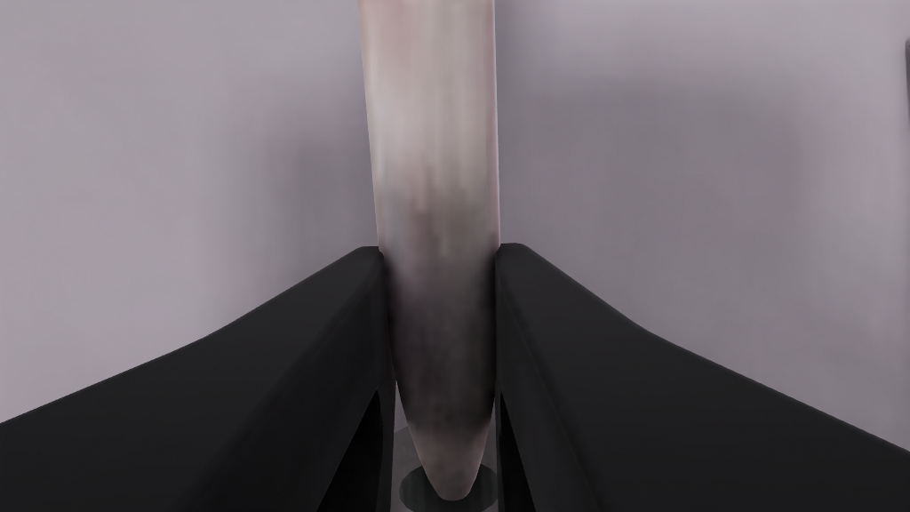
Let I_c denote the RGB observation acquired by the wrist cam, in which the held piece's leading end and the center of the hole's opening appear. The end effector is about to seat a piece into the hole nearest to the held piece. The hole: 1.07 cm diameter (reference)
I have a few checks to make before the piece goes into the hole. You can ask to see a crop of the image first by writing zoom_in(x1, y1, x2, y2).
zoom_in(260, 112, 660, 512)
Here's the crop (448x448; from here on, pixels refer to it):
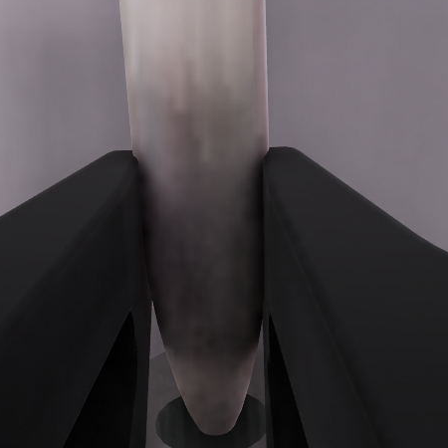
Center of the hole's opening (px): (212, 420)
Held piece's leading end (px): (216, 423)
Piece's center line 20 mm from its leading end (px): (205, 230)
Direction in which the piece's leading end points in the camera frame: [0.04, 0.91, 0.41]
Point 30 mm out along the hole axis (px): (194, 114)
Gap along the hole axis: 0.9 mm
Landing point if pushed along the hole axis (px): (216, 431)
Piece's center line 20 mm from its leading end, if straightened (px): (204, 222)
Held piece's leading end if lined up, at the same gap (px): (212, 412)
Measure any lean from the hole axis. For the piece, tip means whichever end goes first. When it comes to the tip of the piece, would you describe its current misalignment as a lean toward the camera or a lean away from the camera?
Away
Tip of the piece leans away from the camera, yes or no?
Yes
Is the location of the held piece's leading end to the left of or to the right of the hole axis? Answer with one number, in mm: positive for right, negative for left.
0.3
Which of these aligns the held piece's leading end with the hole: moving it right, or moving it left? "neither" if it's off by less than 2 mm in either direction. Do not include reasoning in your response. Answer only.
neither
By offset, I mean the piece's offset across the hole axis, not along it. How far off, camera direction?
1.7 mm too close to the camera.
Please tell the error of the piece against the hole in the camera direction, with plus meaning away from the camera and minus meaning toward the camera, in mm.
-1.7 mm
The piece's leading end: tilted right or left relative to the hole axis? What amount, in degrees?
0 degrees
